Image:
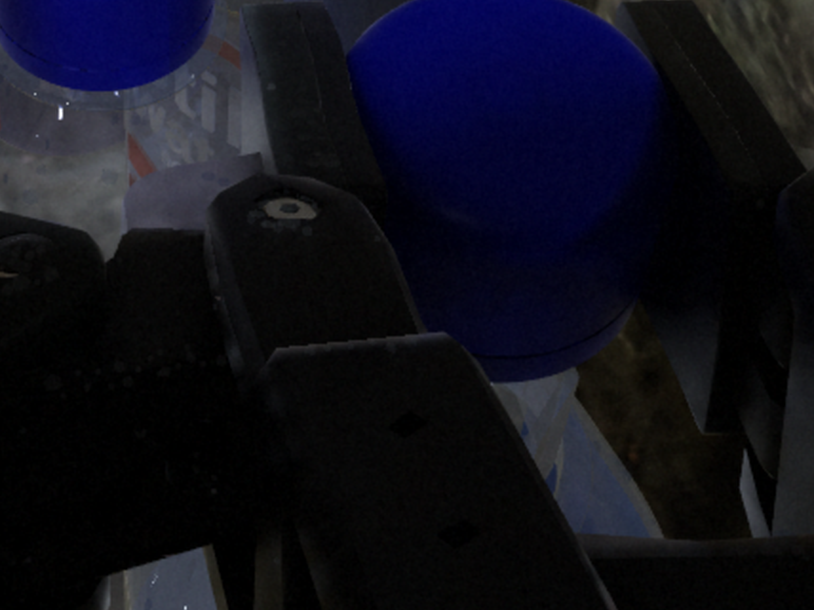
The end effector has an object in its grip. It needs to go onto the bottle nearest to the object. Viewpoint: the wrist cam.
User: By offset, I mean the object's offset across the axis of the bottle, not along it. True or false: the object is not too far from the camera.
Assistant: True
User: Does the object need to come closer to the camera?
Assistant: No.
